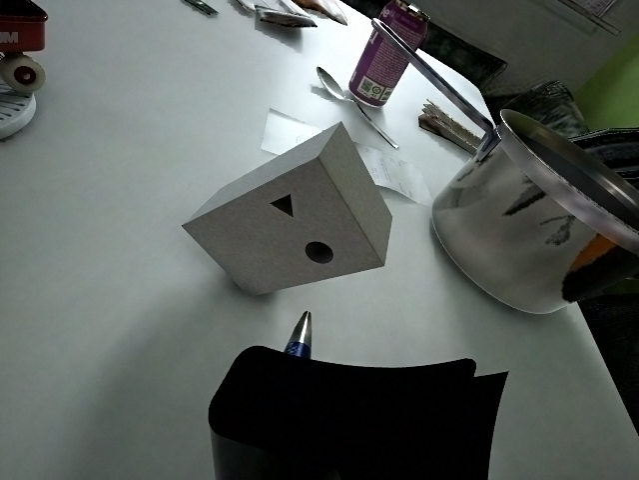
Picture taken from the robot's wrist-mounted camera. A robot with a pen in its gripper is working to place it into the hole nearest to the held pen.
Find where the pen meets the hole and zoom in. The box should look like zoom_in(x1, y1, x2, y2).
zoom_in(220, 210, 390, 380)
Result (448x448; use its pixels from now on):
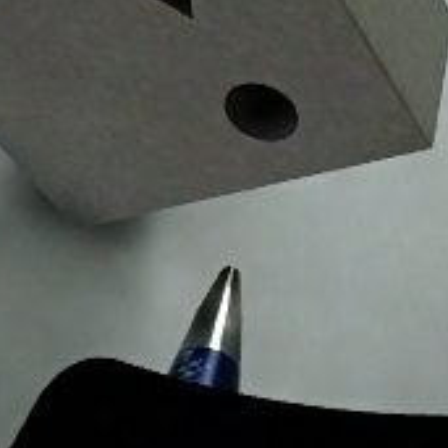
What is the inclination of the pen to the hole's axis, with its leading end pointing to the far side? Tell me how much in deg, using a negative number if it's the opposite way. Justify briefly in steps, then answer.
Leading end at (230, 273)
10 mm back along its center line: (214, 338)
If it were straight, that would be at (204, 342)
The difference has a component of 6.7 px to the near side
At about 4.22 px/mm, that's 6.7 / 4.22 = 1.6 mm
Its tail end leans asin(1.6 / 10) = 9° that way, so its leading end points to the far side
So: 9
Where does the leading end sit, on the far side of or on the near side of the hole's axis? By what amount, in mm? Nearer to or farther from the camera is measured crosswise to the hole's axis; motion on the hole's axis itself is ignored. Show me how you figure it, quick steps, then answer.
Leading end at (230, 273), hole at (260, 113)
Gap along the axis ≈ 34.3 mm
Pushed straight in, it lands at (296, 97)
Its miss has a component of 27.9 px to the near side
Scale that way ≈ 4.38 px/mm
Offset = 27.9 / 4.38 = 6.4 mm
So: Near side, 6.4 mm
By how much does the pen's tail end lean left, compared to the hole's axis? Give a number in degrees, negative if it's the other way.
-5
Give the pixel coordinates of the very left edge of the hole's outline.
(224, 98)
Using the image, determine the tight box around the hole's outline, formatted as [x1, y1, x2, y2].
[224, 83, 298, 141]
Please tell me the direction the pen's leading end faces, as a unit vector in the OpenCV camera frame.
[0.15, -0.54, 0.82]
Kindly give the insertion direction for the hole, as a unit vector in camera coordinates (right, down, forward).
[0.28, -0.63, 0.73]
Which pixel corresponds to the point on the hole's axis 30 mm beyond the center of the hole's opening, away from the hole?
(200, 258)
